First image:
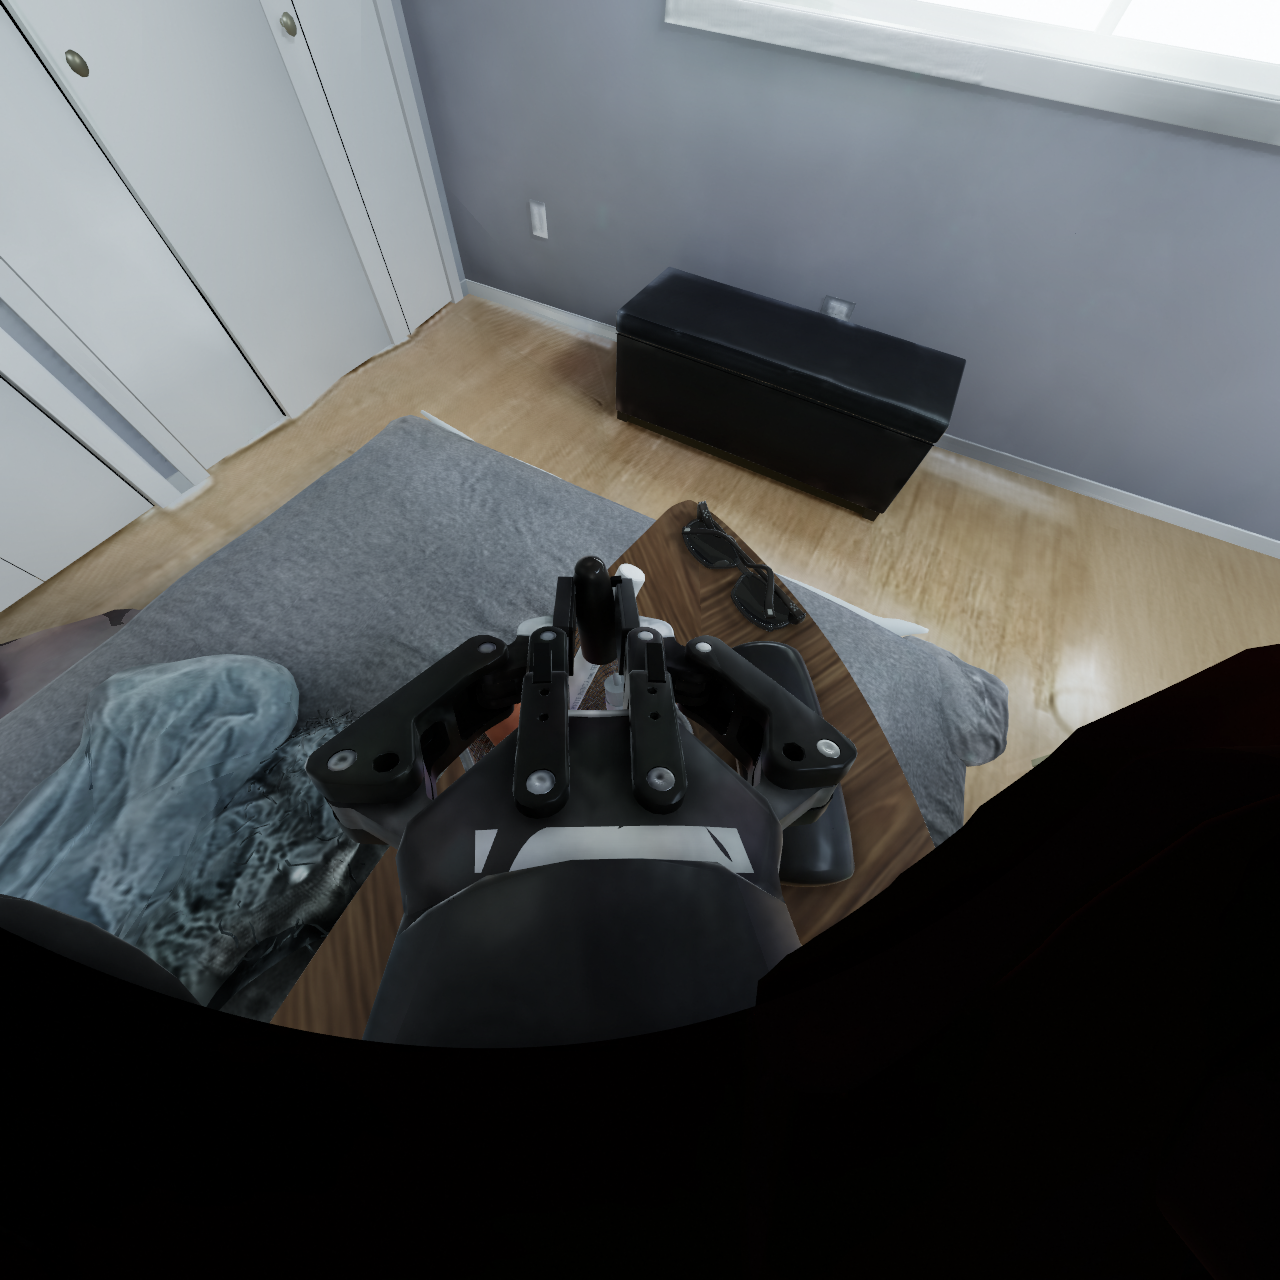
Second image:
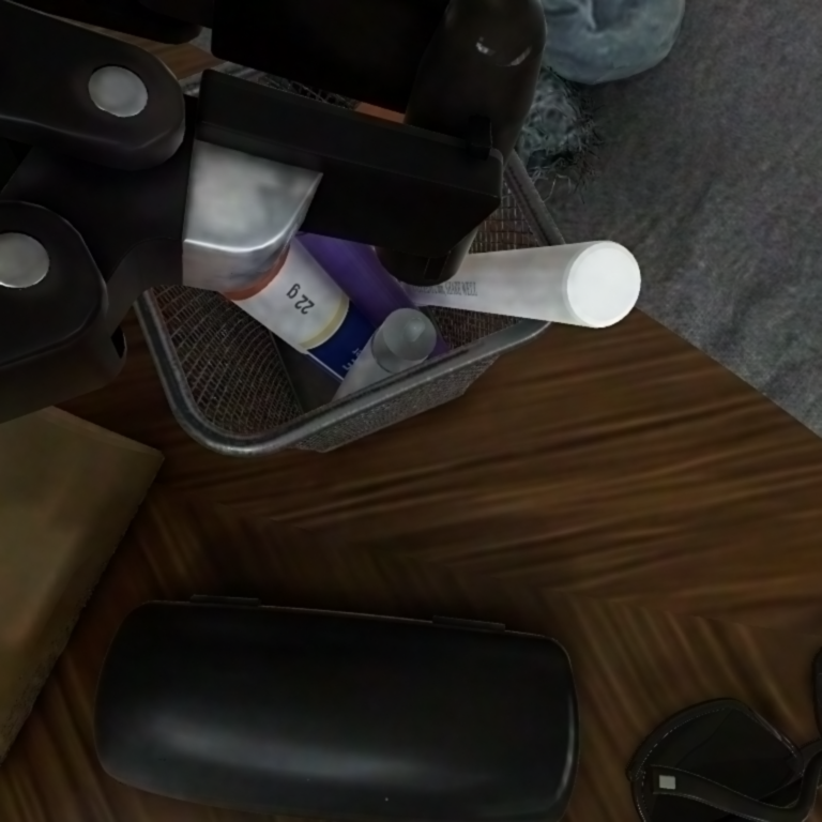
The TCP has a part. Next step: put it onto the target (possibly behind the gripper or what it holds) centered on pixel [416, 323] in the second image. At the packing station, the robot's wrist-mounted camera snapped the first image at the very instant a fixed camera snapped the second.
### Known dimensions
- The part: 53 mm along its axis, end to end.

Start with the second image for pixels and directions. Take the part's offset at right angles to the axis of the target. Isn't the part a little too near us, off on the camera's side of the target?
No
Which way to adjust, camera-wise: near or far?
Near.
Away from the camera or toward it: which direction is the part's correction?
Toward the camera.
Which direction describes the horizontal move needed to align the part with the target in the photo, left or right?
Left
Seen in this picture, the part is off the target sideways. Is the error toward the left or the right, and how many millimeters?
Toward the right, 1.5 mm
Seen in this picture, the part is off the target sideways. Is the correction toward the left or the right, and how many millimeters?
Toward the left, 1.5 mm
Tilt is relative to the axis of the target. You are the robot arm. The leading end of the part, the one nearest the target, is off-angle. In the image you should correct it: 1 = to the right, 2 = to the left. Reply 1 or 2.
1
